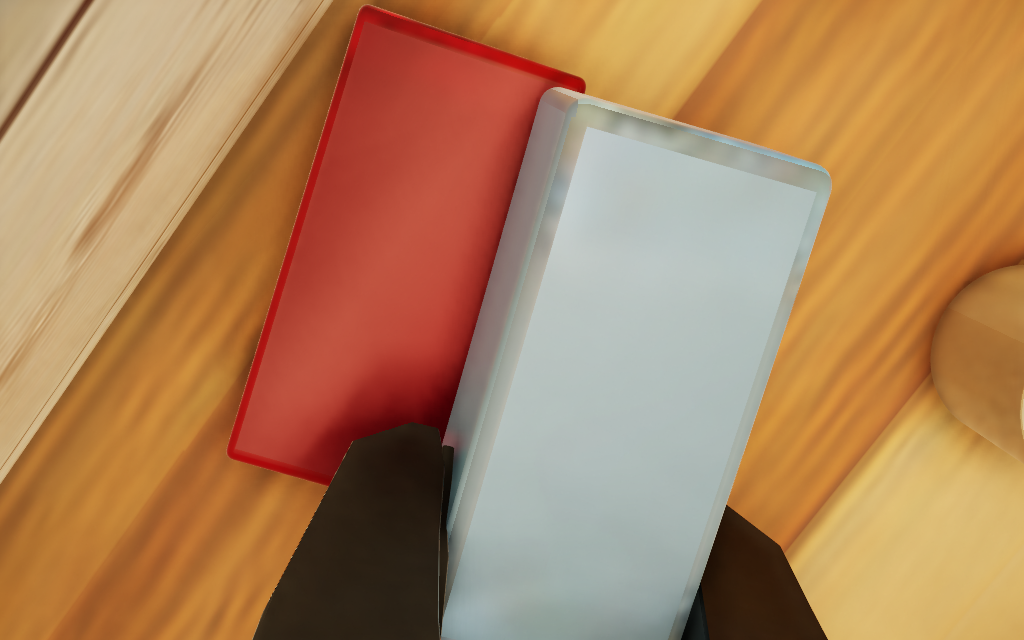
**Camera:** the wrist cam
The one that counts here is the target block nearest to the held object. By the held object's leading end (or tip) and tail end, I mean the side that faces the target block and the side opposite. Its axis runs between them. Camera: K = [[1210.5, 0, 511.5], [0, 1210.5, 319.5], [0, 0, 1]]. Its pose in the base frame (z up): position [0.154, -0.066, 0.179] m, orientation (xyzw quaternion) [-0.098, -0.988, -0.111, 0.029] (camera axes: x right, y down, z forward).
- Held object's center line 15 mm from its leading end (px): (602,381)
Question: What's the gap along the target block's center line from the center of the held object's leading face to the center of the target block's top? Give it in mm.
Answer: Can't tell exactly when looking along the axis: roughly 0 to 6 mm. A look from the side would help.
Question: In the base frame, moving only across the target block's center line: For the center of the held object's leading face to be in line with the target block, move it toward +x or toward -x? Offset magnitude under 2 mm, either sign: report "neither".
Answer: +x
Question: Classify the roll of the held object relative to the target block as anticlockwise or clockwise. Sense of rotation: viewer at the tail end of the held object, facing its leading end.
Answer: Anticlockwise
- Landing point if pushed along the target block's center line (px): (579,342)
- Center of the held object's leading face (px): (583,349)
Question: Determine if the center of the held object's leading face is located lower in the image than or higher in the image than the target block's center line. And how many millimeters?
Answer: Lower, 9 mm
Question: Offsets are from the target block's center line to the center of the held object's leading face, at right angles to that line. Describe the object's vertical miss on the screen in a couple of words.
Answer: Too far down
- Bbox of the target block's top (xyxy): [220, 3, 591, 523]
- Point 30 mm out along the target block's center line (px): (399,329)
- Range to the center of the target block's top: 15.2 cm
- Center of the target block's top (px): (402,276)
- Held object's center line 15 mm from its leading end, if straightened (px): (601,380)
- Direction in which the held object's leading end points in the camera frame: [-0.09, -0.22, 0.97]
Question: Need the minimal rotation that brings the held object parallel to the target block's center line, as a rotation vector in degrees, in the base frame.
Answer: [1, 0, 0]
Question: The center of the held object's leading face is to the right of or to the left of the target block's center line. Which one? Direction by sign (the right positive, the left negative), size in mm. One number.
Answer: +22
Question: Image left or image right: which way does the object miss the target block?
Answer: Image right
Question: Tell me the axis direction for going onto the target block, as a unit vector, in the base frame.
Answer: [0.00, 0.00, -1.00]
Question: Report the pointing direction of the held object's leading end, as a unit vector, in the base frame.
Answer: [0.00, -0.01, -1.00]
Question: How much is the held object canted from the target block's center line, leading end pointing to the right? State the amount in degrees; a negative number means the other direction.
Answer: 0
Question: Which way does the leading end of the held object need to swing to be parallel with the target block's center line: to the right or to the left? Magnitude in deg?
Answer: 0°
